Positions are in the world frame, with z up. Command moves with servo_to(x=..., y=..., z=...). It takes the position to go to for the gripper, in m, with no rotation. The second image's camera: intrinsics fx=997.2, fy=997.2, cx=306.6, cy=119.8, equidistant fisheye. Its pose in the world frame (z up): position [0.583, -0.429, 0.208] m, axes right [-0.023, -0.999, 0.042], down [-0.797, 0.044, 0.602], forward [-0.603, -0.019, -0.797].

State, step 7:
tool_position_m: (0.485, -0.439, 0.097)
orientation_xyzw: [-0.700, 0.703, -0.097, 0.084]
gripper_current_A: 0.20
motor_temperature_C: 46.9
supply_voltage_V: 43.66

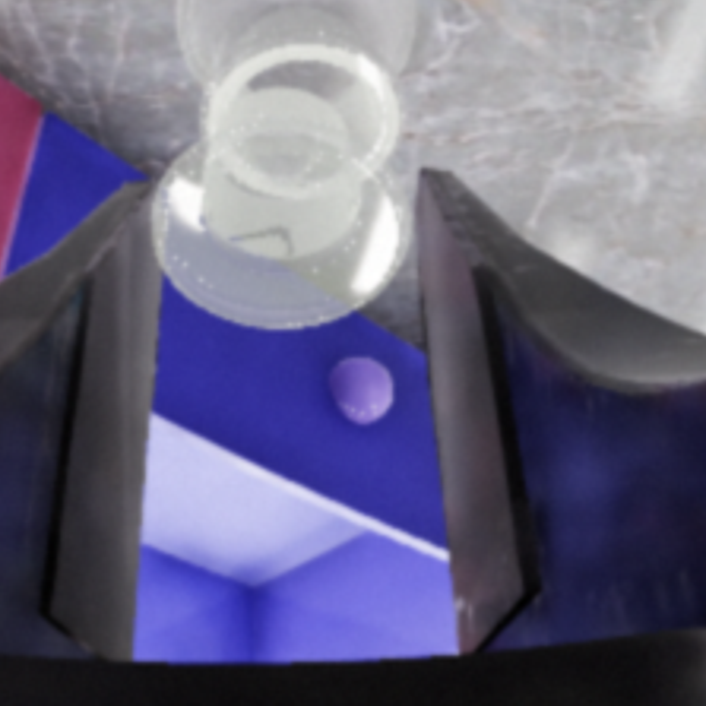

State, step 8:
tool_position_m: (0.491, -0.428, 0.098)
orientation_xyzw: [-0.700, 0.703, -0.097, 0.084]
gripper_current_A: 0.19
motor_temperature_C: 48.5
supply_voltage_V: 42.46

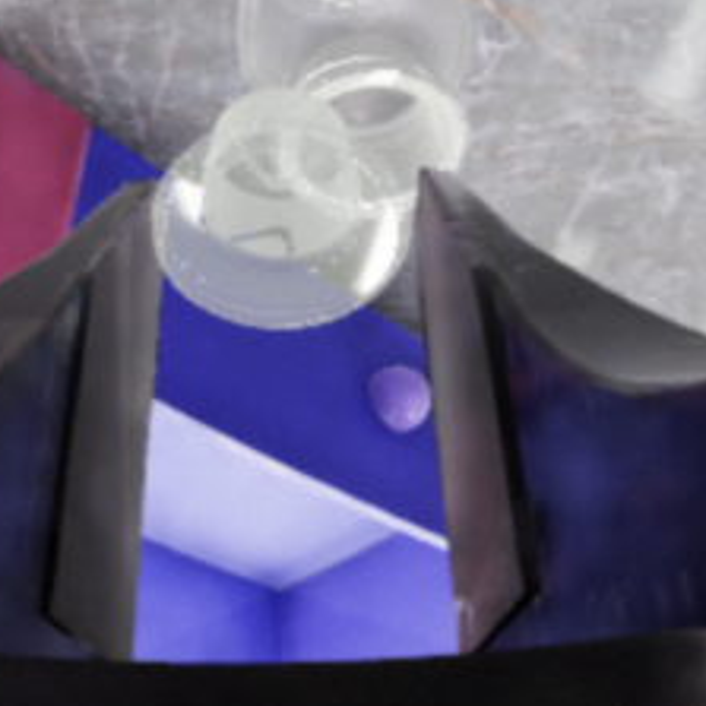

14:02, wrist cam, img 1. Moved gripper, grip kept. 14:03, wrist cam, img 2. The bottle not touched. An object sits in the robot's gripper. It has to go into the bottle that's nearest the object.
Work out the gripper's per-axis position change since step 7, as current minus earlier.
(0.006, 0.011, 0.001)
